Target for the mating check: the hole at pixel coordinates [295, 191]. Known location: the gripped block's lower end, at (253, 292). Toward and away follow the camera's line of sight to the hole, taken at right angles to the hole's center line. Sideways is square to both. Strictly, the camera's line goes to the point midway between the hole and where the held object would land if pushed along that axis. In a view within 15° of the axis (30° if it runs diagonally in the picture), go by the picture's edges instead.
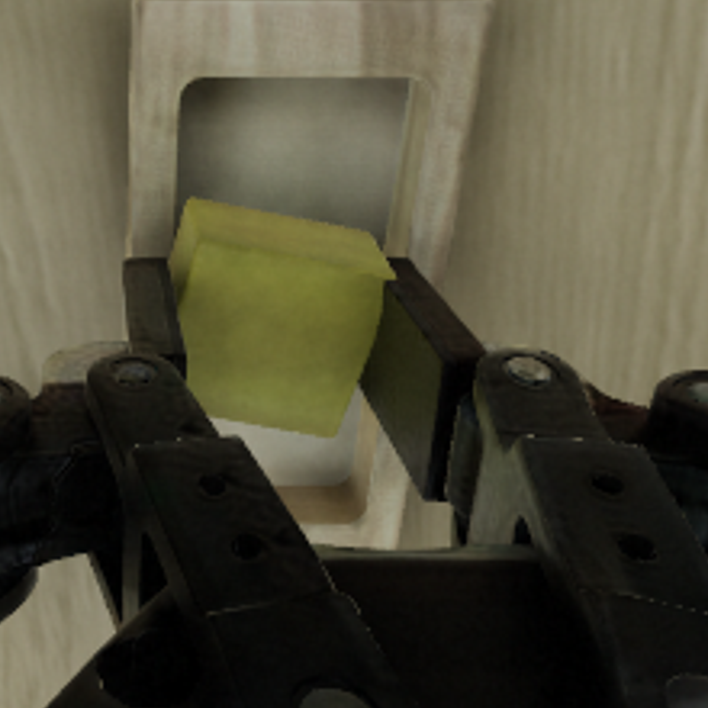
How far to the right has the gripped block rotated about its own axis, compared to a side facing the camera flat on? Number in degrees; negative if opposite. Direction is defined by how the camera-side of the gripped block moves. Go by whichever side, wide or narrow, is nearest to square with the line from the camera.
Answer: 32
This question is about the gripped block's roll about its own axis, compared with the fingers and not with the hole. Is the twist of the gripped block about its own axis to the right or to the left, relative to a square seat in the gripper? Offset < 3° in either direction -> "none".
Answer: Right
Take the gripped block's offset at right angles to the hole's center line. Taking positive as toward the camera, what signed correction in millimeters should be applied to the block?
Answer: +13.3 mm
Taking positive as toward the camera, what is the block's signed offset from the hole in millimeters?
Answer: -13.3 mm
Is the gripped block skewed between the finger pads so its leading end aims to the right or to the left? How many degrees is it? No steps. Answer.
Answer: 0°
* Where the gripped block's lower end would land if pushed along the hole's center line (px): (250, 284)
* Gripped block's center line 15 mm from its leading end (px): (268, 338)
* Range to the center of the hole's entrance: 17.5 cm
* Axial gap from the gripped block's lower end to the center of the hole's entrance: 3.0 mm
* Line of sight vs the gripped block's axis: 30°
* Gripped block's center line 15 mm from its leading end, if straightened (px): (268, 338)
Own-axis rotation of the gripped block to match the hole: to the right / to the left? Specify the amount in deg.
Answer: Left, 11°
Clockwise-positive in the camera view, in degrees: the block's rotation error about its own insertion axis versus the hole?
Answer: 11°
